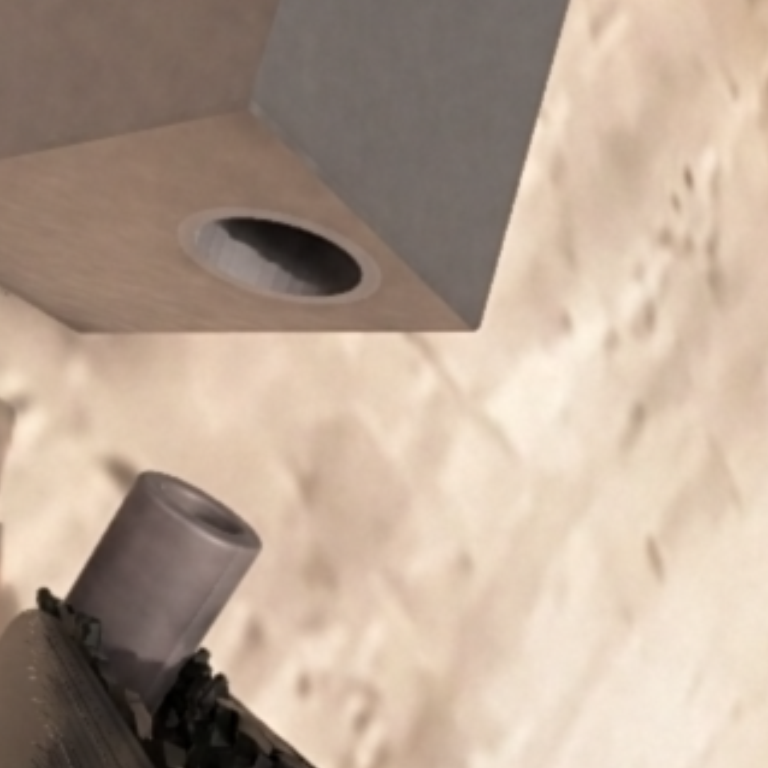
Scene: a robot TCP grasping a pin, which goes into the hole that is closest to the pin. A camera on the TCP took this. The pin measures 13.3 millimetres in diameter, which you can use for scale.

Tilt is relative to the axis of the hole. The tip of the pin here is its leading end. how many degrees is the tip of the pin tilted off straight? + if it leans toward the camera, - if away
+23°
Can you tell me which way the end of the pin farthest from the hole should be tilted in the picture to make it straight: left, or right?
Right
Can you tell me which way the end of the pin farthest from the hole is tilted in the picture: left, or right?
Left
